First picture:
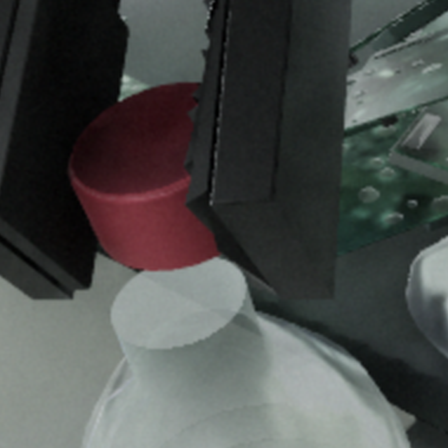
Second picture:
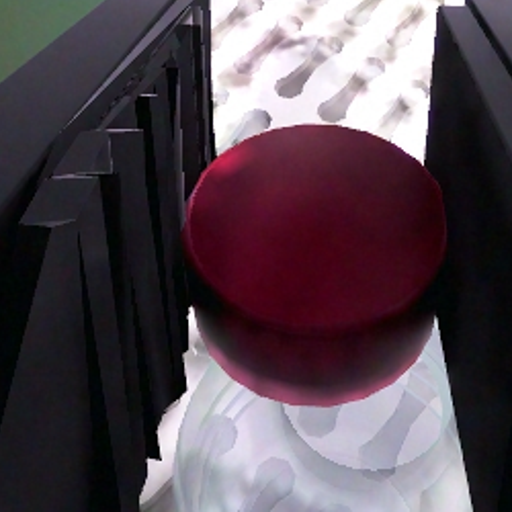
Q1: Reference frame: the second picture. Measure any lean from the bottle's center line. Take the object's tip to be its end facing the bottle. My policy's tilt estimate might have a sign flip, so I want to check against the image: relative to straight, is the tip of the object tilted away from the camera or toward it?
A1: The tip is tilted toward the camera.
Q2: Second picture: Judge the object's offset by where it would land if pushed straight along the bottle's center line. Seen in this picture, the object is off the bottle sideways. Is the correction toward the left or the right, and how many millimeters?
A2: Toward the right, 6.9 mm
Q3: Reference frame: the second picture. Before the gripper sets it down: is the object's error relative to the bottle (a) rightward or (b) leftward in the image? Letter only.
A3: b
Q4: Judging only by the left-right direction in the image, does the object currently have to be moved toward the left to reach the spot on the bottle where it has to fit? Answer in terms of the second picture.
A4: No
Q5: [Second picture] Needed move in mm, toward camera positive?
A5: 1.2 mm
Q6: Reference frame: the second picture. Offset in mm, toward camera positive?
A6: -1.2 mm
